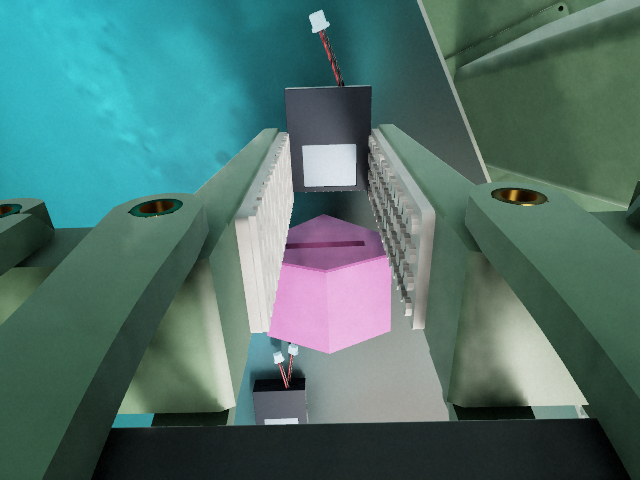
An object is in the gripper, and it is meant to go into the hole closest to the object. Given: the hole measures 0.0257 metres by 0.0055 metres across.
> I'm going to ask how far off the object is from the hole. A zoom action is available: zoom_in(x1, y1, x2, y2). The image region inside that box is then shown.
zoom_in(180, 0, 570, 390)
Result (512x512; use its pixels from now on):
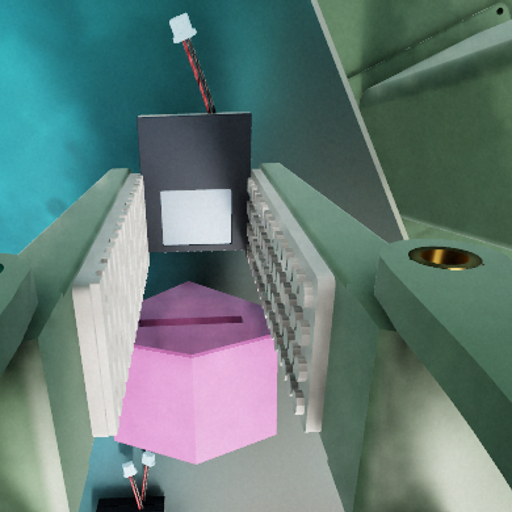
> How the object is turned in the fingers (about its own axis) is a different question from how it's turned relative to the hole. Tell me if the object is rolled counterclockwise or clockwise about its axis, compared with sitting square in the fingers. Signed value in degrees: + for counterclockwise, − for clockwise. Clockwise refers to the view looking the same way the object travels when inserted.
-1
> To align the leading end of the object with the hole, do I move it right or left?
left
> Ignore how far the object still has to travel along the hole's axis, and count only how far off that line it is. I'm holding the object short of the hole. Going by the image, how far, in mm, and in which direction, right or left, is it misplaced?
2.3 mm, right
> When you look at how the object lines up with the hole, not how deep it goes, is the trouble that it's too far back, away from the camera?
Yes
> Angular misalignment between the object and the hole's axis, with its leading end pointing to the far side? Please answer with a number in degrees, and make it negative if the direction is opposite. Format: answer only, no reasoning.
9
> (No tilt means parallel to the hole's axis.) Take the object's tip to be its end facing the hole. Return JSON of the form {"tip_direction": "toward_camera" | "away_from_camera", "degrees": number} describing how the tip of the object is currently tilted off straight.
{"tip_direction": "away_from_camera", "degrees": 9}
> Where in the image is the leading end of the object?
(197, 248)
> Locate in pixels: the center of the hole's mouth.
(190, 321)
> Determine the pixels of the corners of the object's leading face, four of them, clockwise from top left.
(147, 246), (247, 244), (249, 250), (145, 252)
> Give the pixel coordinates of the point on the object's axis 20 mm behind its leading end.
(195, 163)
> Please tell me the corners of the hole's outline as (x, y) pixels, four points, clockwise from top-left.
(139, 319), (241, 315), (243, 322), (137, 326)
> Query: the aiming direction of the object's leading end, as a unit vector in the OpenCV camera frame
[0.04, 0.90, 0.44]
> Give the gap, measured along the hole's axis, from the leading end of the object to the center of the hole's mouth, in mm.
17.4 mm
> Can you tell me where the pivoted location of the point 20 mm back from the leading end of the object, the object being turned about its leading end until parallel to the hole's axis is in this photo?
(194, 162)
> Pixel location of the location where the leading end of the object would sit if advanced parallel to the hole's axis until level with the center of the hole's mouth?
(199, 316)
